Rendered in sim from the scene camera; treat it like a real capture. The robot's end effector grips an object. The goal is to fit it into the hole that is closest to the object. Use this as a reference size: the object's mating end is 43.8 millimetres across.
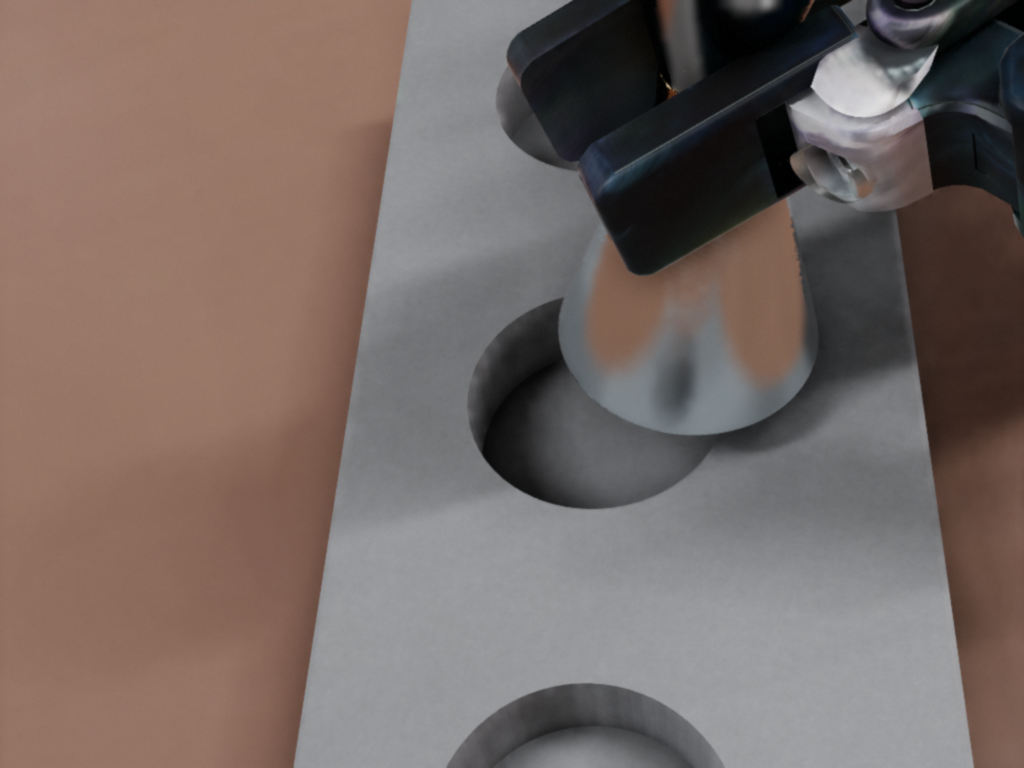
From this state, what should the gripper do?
Swing the object's top 5° left, pivoting on its lower end. Move the object 16 mm left and 5 mm toward the camera. Then push it straight in.

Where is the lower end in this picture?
[687, 328]

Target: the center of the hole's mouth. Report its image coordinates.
[595, 394]

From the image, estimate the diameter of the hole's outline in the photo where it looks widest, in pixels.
260

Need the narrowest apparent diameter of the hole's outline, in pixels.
215

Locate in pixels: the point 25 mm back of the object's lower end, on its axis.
[698, 228]

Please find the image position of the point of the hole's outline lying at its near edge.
[600, 508]

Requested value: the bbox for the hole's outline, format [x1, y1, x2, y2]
[467, 292, 727, 508]

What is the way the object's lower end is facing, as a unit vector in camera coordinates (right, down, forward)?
[0.04, 0.58, 0.81]

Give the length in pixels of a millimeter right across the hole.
5.7

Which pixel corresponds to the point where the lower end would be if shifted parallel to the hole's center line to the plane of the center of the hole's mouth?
[687, 365]
